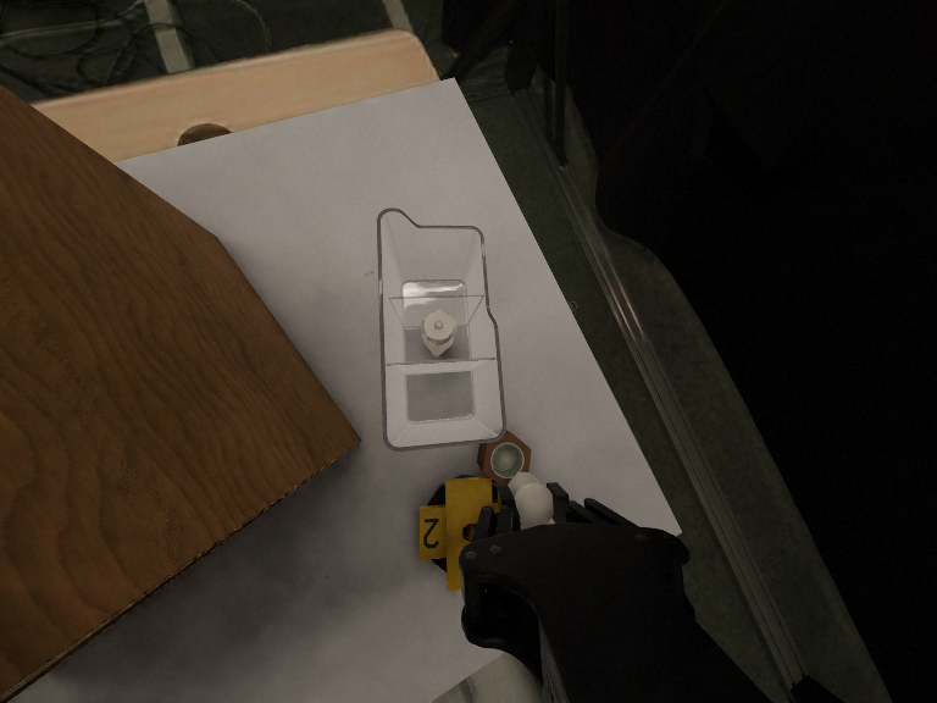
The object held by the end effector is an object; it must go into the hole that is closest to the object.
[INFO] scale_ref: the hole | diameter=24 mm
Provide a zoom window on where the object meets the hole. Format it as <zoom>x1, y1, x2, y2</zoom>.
<zoom>440, 390, 570, 520</zoom>
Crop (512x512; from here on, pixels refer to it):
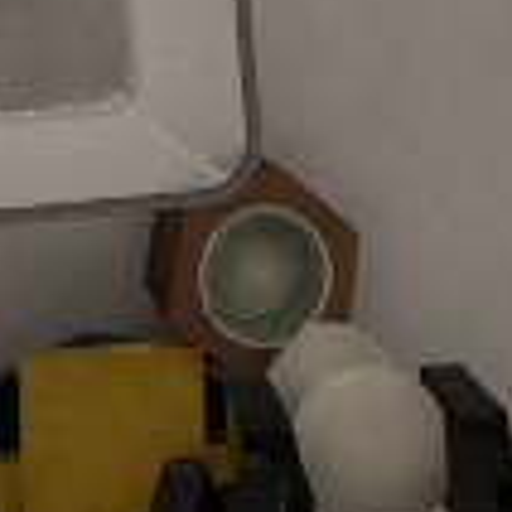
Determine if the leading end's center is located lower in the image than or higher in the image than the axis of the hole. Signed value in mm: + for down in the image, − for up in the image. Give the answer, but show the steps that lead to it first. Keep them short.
Leading end at [330, 392], hole at [265, 276]
Gap along the axis ≈ 17.3 mm
Pushed straight in, it lands at [301, 359]
Its miss has a component of 84.8 px down in the image
Scale that way ≈ 5.47 px/mm
Offset = 84.8 / 5.47 = 15.5 mm
Answer: 15.5
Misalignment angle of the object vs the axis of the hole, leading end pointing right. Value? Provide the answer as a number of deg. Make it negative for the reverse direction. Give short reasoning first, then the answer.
Leading end at [330, 392]
20 mm back along its center line: [360, 438]
If it were straight, that would be at [371, 437]
The difference has a component of 10.5 px left
At about 6.12 px/mm, that's 10.5 / 6.12 = 1.7 mm
Its back end leans asin(1.7 / 20) = 5° that way, so its leading end points right
Answer: 5
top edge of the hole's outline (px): [264, 211]
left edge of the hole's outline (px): [203, 278]
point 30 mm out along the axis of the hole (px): [313, 322]
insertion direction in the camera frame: [-0.12, 0.14, 0.98]
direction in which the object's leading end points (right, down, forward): [-0.04, 0.14, 0.99]
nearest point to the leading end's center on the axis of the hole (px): [291, 301]
